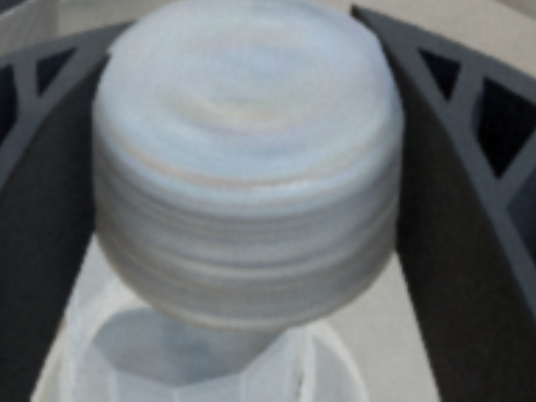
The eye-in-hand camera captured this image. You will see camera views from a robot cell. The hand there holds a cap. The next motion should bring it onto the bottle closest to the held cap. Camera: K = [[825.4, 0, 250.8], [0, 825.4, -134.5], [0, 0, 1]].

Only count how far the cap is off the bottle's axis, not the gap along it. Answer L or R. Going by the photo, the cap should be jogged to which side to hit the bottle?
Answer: L

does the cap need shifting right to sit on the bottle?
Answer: no

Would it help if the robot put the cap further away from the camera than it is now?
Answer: Yes

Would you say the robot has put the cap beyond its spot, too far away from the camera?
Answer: No

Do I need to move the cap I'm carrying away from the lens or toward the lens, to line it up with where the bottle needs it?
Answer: I need to move it away from the lens.
